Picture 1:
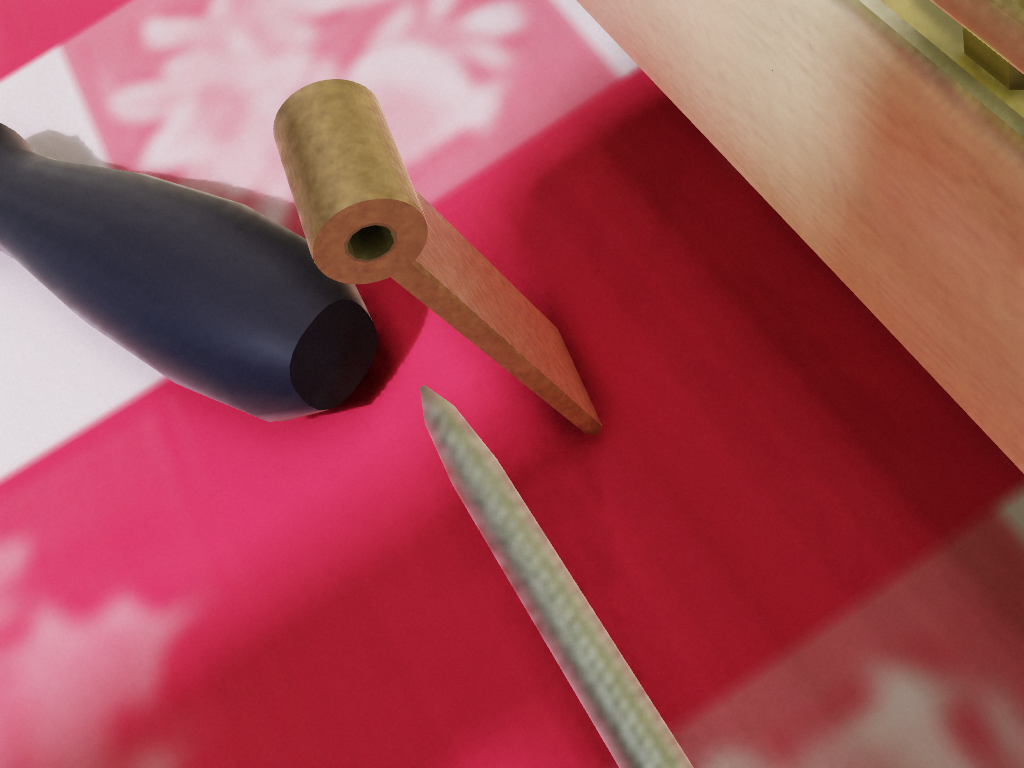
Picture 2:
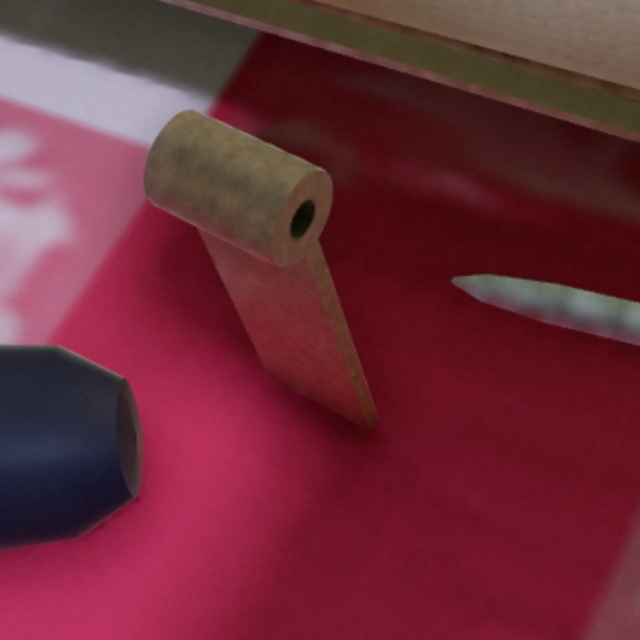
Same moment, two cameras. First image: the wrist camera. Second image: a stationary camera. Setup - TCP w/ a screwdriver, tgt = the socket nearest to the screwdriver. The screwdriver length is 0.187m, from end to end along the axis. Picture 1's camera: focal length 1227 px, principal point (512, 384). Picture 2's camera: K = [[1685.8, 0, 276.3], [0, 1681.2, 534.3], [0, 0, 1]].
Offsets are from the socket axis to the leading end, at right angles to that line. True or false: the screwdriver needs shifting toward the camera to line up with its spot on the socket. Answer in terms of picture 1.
False

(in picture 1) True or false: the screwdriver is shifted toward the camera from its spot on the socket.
True

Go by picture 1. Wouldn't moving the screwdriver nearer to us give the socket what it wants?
No

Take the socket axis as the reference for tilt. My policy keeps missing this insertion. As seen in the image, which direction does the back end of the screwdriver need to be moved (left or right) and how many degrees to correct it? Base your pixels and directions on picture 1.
Left, 9 degrees

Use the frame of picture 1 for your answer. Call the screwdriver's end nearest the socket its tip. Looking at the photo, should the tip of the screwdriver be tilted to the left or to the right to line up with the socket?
To the right.

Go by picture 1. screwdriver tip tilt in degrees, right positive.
-9

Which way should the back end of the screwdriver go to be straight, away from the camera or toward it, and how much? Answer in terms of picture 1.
Away from the camera, 8 degrees.
